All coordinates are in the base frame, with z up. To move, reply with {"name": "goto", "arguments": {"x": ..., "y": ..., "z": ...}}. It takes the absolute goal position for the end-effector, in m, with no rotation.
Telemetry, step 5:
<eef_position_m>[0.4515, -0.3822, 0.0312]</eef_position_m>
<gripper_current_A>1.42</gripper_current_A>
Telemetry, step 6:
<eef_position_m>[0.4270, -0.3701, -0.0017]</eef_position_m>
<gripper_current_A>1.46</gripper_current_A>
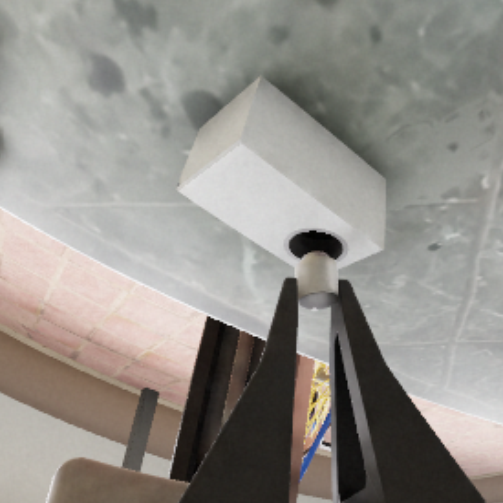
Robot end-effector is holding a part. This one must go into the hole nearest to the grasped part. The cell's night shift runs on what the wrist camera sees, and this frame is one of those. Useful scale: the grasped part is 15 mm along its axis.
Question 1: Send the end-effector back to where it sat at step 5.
{"name": "goto", "arguments": {"x": 0.4515, "y": -0.3822, "z": 0.0312}}
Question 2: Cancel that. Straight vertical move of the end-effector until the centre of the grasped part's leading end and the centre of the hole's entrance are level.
{"name": "goto", "arguments": {"x": 0.4270, "y": -0.3701, "z": -0.0056}}
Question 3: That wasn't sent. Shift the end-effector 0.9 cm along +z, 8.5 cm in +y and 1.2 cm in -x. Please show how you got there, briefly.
Now at [0.4270, -0.3701, -0.0017]
Move by [-0.0120, 0.0850, 0.0090]
x: 0.4270 - 0.0120 = 0.4150
y: -0.3701 + 0.0850 = -0.2851
z: -0.0017 + 0.0090 = 0.0073
Answer: {"name": "goto", "arguments": {"x": 0.4150, "y": -0.2851, "z": 0.0073}}
